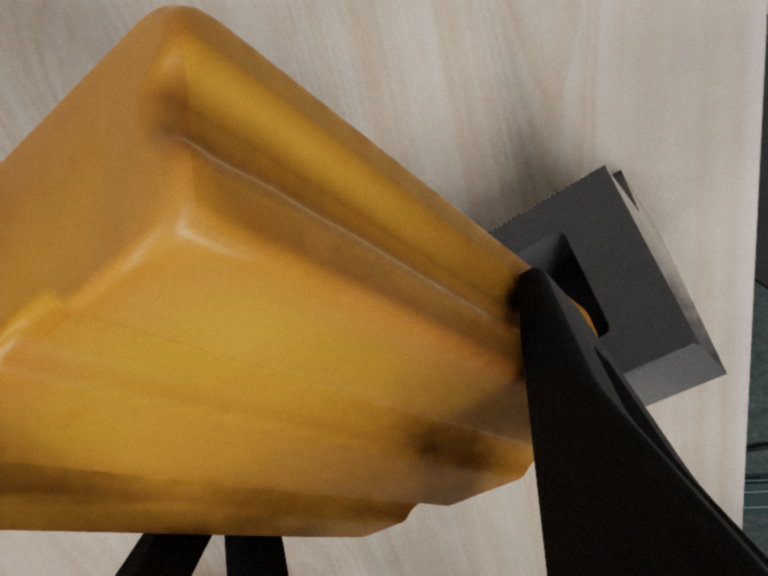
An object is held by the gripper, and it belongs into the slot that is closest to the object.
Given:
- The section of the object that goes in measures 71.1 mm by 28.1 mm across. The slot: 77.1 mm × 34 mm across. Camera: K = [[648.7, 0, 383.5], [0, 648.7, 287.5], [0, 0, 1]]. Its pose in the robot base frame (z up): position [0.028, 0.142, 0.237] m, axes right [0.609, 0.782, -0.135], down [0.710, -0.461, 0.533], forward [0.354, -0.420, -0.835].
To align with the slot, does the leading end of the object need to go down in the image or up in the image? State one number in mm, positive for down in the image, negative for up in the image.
-22
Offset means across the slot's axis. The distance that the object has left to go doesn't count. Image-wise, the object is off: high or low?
Low
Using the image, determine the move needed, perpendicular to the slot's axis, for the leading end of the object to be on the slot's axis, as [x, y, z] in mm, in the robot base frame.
[-20.3, -7.5, -30.8]
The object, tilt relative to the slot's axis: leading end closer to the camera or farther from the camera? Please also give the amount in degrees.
0°
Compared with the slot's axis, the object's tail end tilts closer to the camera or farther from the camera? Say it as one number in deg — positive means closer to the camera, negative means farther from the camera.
0
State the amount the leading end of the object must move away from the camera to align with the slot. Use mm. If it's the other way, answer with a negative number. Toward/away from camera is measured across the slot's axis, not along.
31
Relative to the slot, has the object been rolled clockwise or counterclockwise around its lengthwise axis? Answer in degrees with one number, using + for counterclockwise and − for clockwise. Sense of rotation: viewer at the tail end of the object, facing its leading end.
-1
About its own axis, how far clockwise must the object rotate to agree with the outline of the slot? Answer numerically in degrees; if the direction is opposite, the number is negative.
-1
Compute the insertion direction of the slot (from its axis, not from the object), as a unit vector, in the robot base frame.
[0.83, 0.00, -0.55]
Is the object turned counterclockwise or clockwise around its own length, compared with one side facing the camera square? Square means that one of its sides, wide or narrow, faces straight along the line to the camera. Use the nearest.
counterclockwise
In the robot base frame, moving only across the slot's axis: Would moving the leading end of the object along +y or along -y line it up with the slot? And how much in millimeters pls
7 mm -y
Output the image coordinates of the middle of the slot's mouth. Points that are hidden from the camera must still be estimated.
[467, 337]
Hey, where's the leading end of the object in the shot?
[469, 431]
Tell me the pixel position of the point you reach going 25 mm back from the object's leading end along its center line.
[406, 413]
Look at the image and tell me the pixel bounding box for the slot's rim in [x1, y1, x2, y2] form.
[357, 227, 611, 439]
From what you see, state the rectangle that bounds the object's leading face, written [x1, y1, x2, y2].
[342, 310, 641, 539]
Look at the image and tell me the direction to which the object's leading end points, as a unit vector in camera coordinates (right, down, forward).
[0.59, 0.31, 0.75]
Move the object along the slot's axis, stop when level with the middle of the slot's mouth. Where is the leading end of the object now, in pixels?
[532, 448]
